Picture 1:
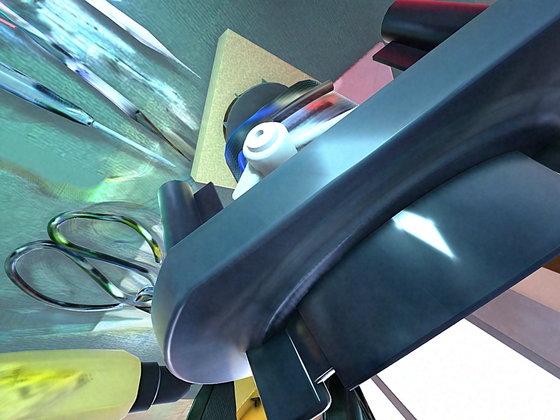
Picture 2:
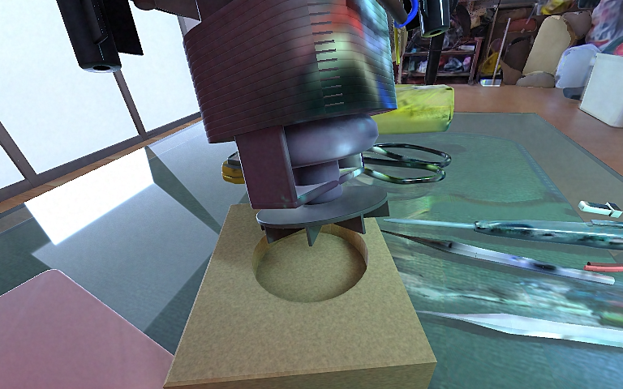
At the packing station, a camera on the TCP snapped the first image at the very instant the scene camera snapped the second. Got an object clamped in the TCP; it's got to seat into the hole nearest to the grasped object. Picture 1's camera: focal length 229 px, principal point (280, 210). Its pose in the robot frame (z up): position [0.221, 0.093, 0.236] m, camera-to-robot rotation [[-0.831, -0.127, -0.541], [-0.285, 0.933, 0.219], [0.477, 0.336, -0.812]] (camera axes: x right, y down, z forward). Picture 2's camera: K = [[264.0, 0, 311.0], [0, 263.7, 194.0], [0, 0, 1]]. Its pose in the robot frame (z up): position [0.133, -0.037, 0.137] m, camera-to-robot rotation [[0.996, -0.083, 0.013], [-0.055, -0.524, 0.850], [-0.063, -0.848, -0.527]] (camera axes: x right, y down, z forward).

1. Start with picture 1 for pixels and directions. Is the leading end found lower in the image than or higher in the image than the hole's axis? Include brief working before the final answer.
Leading end at (262, 123), hole at (258, 130)
Gap along the axis ≈ 25.8 mm
Pushed straight in, it lands at (251, 122)
Its miss has a component of 7.0 px toward the top of the picture
Scale that way ≈ 1.15 px/mm
Offset = 7.0 / 1.15 = 6.1 mm
=> Higher
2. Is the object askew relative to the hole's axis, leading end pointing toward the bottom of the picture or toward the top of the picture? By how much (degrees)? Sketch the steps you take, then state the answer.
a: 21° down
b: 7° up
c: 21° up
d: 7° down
Leading end at (262, 123)
50 mm back along its center line: (291, 154)
If it were straight, that would be at (295, 125)
The difference has a component of 28.9 px toward the bottom of the picture
At about 1.58 px/mm, that's 28.9 / 1.58 = 18.3 mm
Its back end leans asin(18.3 / 50) = 21° that way, so its leading end points toward the top of the picture
=> c
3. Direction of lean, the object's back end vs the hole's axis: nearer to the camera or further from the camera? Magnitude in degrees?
2° further
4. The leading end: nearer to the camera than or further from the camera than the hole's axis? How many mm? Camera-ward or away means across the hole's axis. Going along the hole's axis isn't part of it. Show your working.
Picture 1: leading end at (262, 123), hole at (258, 130)
Picture 2: leading end at (324, 219), hole at (309, 252)
Let g be the gap along the axis, d the offset away from picture 1's camera, and s the offset downward in picture 1
s ≈ -6.1 mm
In picture 1 it looks 3.0 mm out along the axis: 0.4 g + 0.92 d + 0.03 s = 3.0
In picture 2 it looks 15.5 mm out along the axis: 0.72 g - 0.14 d + 0.68 s = 15.5
Solving: g = 25.8 mm, d = -7.7 mm
=> 7.7 mm nearer
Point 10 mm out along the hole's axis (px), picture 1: (262, 130)
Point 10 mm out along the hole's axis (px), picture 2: (308, 239)
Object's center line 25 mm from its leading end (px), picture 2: (315, 172)
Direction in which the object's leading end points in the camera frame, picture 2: [0.18, 0.96, 0.19]
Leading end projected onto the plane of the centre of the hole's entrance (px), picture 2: (325, 256)
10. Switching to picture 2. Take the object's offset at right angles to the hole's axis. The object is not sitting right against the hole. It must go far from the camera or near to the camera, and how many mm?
Far from the camera, by 4.0 mm.
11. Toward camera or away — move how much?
4.0 mm away from the camera.
